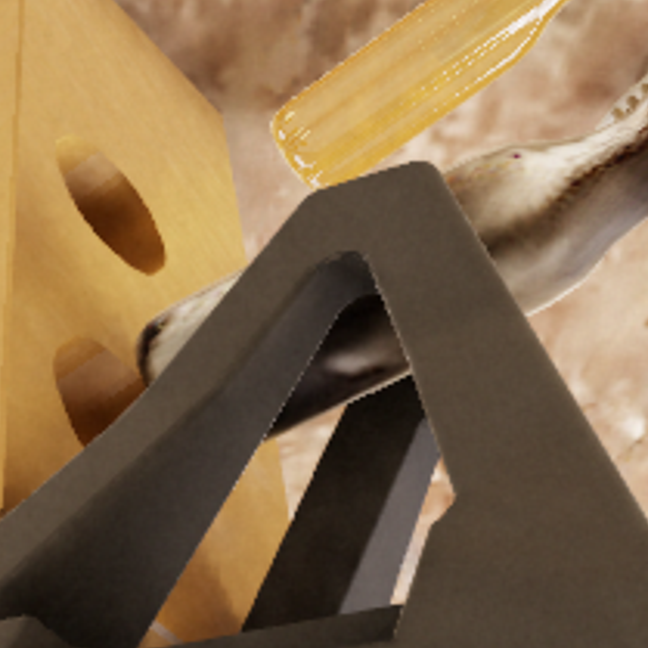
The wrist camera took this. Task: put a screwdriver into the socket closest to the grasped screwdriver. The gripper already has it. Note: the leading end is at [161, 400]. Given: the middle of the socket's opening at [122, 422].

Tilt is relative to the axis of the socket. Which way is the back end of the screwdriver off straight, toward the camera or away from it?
Away from the camera, by 5°.
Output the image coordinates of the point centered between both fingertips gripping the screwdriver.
[413, 250]
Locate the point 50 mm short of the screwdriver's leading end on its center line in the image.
[582, 189]
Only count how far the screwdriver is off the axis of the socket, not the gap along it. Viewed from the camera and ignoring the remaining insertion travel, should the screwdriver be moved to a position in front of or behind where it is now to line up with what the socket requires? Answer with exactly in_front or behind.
in_front
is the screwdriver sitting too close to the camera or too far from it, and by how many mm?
too far from the camera, 6 mm
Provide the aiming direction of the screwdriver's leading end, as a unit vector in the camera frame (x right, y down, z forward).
[-0.88, 0.45, 0.16]
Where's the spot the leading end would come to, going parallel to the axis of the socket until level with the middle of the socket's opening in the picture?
[144, 411]
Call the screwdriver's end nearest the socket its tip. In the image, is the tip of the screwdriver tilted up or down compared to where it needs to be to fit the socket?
up
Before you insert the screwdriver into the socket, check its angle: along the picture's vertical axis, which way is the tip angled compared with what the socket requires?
Up
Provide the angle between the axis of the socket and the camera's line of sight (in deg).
65°
